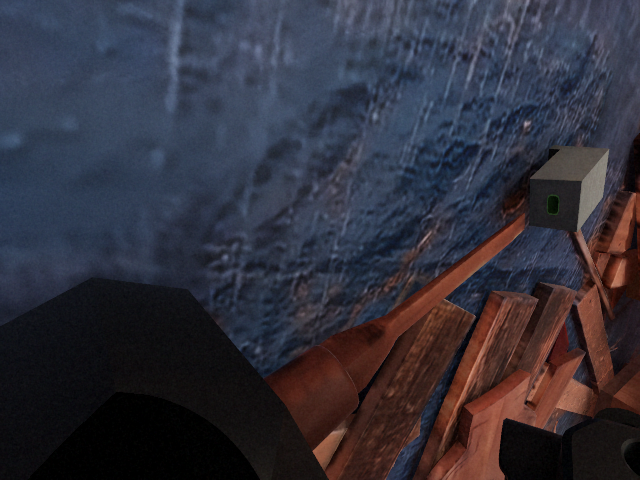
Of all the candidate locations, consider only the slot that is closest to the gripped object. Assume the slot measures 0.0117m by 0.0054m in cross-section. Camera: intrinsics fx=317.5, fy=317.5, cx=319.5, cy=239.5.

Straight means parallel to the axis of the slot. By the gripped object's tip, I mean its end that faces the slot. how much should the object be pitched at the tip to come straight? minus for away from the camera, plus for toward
-5°
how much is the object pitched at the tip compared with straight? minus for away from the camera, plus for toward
+5°
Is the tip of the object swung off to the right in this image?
Yes.
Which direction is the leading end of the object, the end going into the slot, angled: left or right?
right
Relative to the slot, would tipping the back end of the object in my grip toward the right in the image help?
Yes
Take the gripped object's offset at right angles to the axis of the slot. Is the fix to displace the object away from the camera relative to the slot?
Yes
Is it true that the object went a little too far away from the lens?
No
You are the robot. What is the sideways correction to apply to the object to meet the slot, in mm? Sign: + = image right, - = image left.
+5.6 mm
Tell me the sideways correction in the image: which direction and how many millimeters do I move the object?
Right, 5.6 mm
